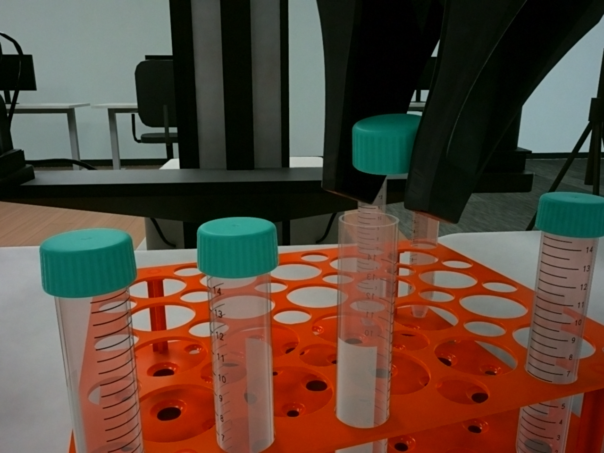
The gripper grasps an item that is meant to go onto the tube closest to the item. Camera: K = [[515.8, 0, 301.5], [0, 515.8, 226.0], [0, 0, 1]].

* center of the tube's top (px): (368, 219)
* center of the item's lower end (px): (392, 161)
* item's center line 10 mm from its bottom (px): (391, 124)
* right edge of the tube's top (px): (399, 220)
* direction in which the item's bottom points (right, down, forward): [0.10, 0.90, 0.42]
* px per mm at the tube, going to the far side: 0.9
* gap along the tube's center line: 16 mm
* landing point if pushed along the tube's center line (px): (389, 220)
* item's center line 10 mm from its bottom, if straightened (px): (394, 123)

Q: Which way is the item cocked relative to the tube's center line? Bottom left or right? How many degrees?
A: 4° right

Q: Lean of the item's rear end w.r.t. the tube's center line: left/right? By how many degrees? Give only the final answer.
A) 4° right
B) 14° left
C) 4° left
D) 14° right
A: C

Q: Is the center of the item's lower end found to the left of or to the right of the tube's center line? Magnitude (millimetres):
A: 6 mm right

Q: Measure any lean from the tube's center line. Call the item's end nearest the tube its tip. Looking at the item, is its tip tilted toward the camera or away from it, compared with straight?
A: away

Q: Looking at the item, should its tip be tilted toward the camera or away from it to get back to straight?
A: toward

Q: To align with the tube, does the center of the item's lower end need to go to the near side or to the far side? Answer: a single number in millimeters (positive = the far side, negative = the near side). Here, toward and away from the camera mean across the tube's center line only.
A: 1
